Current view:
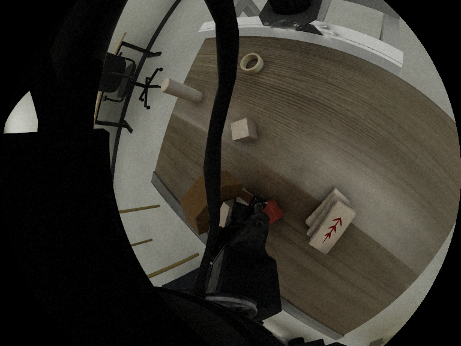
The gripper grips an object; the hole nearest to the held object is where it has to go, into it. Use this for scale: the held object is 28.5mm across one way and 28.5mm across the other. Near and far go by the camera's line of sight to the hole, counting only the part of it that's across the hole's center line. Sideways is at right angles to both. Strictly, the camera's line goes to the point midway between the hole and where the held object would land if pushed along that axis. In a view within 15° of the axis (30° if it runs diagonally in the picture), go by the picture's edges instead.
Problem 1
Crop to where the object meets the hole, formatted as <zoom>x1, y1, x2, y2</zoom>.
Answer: <zoom>170, 180, 270, 280</zoom>
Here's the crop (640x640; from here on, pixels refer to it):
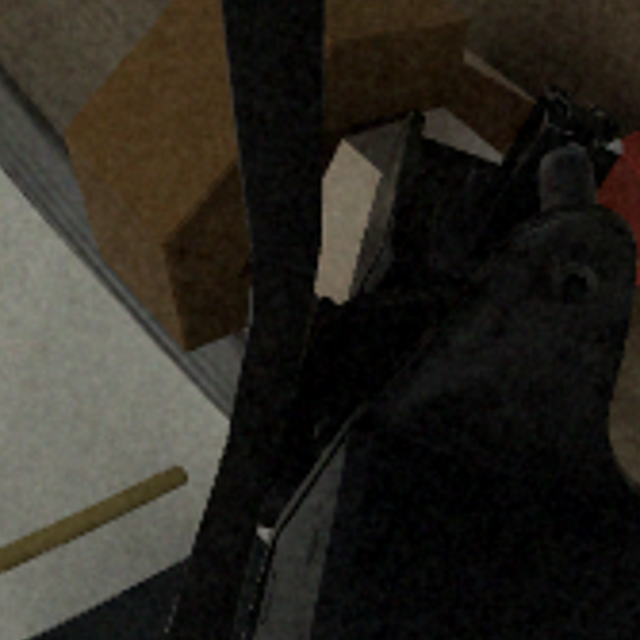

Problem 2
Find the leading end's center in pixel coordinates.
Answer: (364, 182)

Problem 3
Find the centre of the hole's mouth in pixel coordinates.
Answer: (329, 192)

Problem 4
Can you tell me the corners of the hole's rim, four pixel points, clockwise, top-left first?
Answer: (305, 137), (417, 107), (348, 235), (236, 279)

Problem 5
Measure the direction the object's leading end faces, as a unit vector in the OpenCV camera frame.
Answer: [-0.69, -0.53, 0.49]

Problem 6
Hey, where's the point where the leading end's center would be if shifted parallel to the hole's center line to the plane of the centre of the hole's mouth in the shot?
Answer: (353, 172)

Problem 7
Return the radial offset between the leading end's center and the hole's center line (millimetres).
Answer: 5.8 mm
